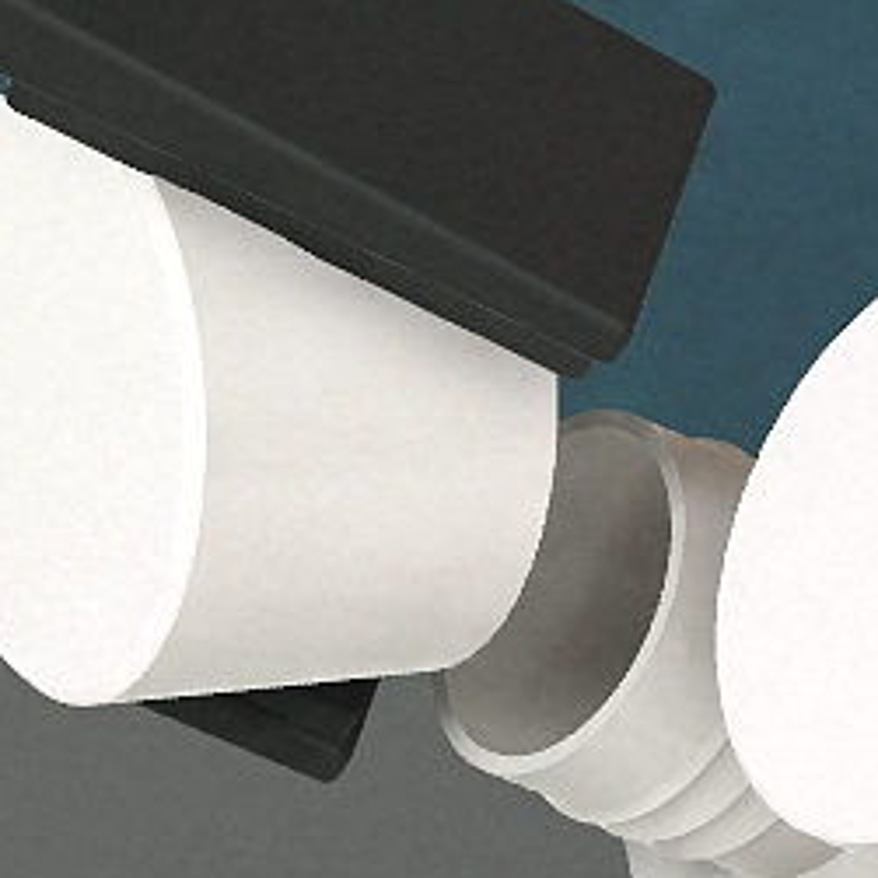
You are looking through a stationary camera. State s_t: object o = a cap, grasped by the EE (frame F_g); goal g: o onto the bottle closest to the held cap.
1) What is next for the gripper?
Swing the cap's back end 24° toward the top of the picture, pivoting on its leading end. Move the cap 10 mm toward the bottom of the picture. Then push it straight on.
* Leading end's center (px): [407, 365]
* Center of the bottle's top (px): [555, 590]
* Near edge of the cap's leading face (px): [560, 433]
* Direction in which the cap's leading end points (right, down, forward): [0.85, -0.07, 0.53]
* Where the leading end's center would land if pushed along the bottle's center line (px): [617, 457]
